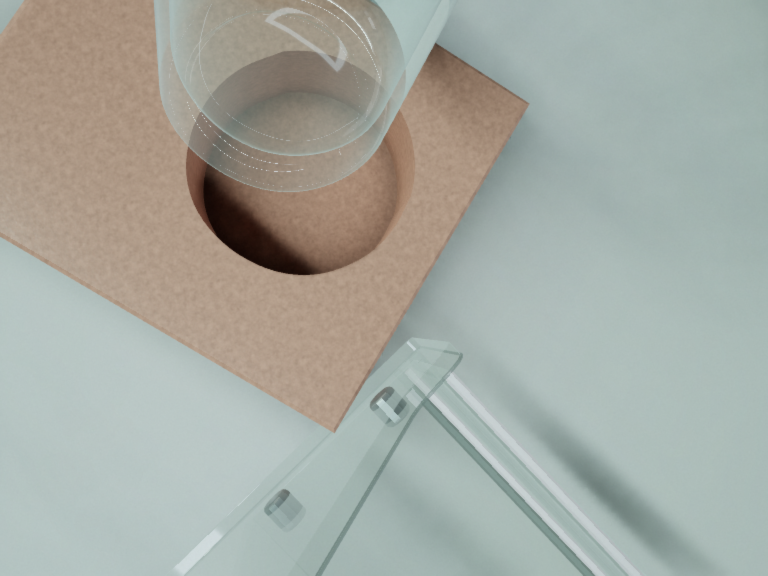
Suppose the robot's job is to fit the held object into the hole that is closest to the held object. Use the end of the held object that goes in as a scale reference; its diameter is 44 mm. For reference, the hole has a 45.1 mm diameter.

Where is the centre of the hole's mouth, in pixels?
(302, 162)
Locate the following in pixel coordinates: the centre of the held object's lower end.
(278, 90)
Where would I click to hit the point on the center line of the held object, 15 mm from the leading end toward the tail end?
(288, 45)
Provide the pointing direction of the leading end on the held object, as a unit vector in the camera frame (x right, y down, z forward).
[-0.25, 0.26, 0.93]
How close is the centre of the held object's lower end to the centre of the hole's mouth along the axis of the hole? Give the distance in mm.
Hard to tell when looking along the axis: about 0 to 11 mm. A look from the side would help.
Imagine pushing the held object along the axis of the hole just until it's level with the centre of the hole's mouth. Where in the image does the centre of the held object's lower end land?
(279, 98)
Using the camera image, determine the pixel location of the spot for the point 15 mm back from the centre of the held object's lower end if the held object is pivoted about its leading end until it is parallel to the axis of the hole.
(276, 62)
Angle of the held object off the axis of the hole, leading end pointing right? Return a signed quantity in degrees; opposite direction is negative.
-8
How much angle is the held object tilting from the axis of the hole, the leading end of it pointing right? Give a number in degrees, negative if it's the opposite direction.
-8
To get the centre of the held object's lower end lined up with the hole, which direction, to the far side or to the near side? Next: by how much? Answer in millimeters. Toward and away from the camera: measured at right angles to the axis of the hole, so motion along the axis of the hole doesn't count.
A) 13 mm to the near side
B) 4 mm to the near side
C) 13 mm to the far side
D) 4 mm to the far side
A
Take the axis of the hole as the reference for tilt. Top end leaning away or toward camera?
away
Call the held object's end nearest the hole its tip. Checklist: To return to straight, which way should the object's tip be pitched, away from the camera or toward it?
The tip should be pitched 12° away from the camera.
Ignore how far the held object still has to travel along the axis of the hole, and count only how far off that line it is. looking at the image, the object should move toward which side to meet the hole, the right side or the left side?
the right side
